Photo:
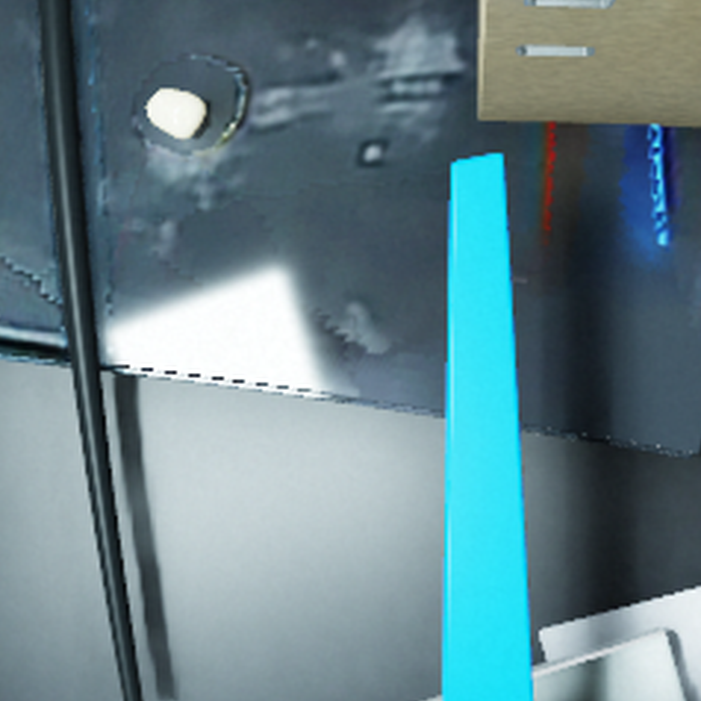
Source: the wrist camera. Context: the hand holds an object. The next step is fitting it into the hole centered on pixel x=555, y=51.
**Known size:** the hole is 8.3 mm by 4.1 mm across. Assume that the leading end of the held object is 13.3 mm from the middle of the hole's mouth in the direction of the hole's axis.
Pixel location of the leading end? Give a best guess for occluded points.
x=477, y=155

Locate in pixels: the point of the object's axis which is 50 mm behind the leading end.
x=485, y=583

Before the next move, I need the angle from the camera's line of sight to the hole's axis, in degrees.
74 deg

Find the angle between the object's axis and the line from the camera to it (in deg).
79 deg

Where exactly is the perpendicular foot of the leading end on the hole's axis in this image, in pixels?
x=555, y=158

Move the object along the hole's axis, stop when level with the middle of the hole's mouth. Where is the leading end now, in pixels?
x=477, y=46

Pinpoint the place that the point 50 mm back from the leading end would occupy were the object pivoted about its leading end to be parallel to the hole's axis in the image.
x=476, y=582

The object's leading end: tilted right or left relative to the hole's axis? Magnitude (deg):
Left, 1 deg

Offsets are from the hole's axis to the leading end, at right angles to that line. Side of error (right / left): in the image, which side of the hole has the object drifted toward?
Left
